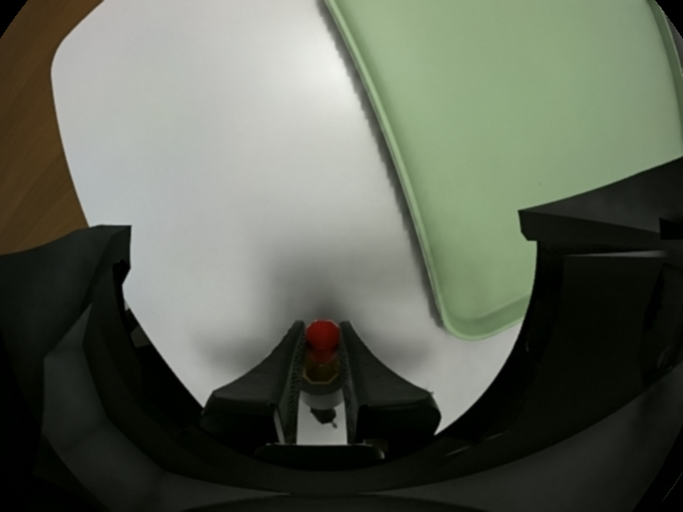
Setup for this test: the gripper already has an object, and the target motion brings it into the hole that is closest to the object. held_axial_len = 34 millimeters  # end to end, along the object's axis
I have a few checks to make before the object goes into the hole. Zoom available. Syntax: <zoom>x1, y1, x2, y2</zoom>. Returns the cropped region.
<zoom>240, 310, 350, 420</zoom>
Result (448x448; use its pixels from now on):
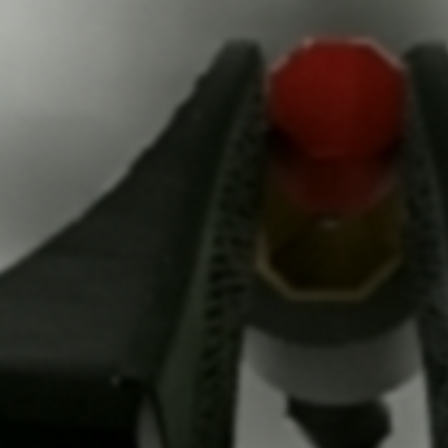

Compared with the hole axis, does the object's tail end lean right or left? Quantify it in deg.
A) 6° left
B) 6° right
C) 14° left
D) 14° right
B

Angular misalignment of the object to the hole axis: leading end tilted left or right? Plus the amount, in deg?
6° left
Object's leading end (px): (328, 221)
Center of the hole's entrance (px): (326, 223)
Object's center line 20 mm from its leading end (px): (335, 154)
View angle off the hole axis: 26°
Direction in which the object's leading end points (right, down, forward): [-0.10, 0.74, 0.67]
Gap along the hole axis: 2.4 mm
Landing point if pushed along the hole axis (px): (329, 228)
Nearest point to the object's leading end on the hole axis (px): (325, 216)
